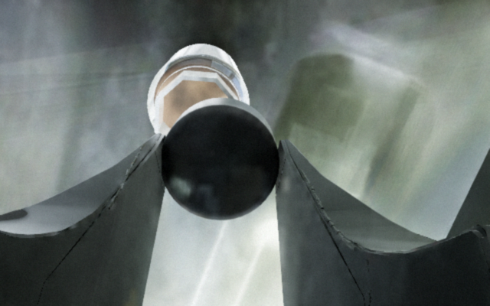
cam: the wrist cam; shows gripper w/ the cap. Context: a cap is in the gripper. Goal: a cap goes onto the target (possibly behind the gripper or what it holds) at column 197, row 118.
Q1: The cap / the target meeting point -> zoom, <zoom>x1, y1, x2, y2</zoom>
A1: <zoom>90, 0, 350, 260</zoom>
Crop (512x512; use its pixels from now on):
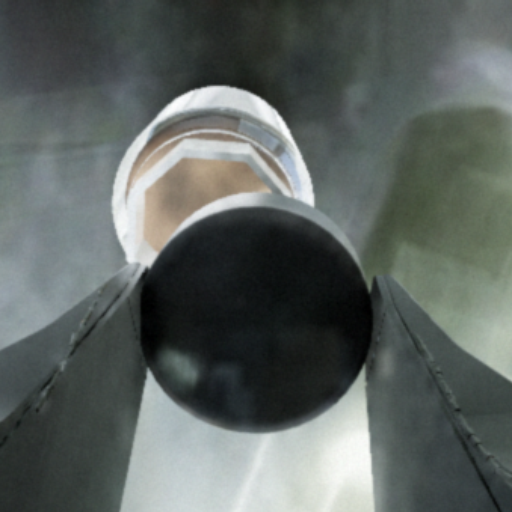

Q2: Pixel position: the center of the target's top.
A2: (210, 232)

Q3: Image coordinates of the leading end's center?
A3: (259, 298)

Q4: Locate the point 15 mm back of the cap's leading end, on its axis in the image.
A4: (256, 319)

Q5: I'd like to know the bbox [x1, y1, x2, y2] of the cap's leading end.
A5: [153, 192, 365, 398]

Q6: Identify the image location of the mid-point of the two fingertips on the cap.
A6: (259, 260)

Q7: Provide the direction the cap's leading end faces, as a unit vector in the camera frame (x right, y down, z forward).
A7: [-0.01, -0.22, 0.97]

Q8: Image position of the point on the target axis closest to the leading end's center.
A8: (209, 243)

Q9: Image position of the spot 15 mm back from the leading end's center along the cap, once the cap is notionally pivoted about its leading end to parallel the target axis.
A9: (262, 325)

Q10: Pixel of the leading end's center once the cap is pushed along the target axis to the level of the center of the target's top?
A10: (258, 284)

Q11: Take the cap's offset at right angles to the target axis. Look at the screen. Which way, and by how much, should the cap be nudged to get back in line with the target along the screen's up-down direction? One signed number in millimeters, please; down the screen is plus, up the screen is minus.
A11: -9.9 mm

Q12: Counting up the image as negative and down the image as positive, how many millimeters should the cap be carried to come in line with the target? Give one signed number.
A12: -9.9 mm

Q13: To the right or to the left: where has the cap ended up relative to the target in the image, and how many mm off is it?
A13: To the right, 8.3 mm

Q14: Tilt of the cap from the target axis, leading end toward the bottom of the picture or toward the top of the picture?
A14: Down

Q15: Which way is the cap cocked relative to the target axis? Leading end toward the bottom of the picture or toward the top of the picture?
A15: Down

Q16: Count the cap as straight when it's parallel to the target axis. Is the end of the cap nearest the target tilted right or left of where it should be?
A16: right

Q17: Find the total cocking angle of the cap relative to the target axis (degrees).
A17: 5°
